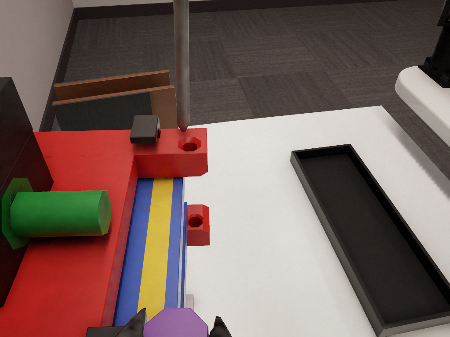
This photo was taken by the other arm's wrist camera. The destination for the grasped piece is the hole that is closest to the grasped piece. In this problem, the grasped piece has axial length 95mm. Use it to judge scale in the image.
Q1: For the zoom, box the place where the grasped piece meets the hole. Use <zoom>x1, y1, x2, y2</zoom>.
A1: <zoom>140, 60, 250, 170</zoom>
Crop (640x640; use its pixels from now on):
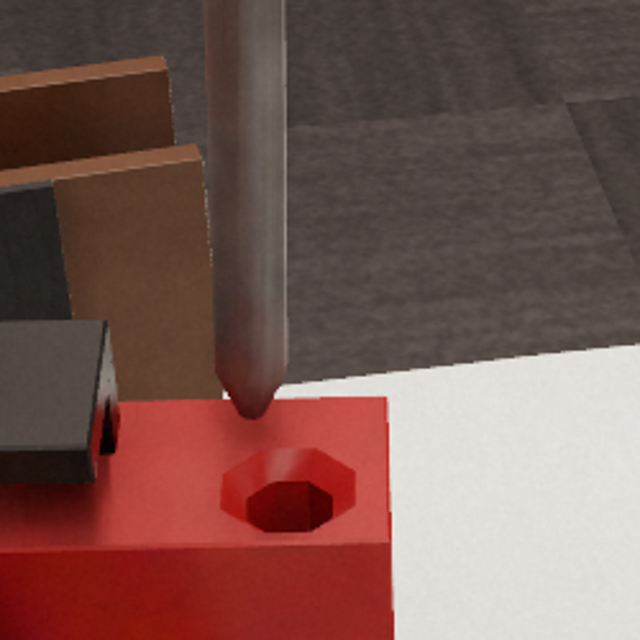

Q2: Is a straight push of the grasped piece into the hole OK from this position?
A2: No. Tilt the grasped piece's top 3° left and 3° to the near side, pivoting on its lower end. Shift the grasped piece 0.0026 m right and 0.0091 m to the near side. Then guide it straight in.
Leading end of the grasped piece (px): (252, 415)
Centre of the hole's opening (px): (288, 489)
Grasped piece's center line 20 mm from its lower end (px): (248, 210)
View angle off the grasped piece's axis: 56°
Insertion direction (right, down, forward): [-0.01, 0.74, 0.67]
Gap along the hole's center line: 0.0014 m
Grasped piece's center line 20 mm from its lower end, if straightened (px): (236, 217)
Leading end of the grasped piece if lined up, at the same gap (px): (287, 477)
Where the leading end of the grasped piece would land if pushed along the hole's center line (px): (253, 427)
